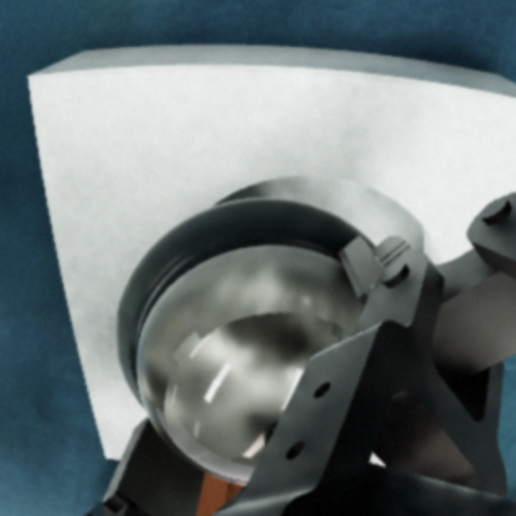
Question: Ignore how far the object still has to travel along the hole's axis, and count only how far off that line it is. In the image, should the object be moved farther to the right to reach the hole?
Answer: Yes
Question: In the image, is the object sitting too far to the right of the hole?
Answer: No
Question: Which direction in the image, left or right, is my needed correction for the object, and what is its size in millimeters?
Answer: Right, 12.7 mm
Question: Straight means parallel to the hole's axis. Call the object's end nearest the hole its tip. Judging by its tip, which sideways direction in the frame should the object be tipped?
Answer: Right
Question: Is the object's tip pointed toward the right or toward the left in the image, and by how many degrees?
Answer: Toward the left, 7°
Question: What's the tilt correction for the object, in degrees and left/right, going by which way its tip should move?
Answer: 7° right
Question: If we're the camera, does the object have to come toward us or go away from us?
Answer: toward us
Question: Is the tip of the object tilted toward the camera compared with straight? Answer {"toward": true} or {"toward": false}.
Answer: {"toward": false}
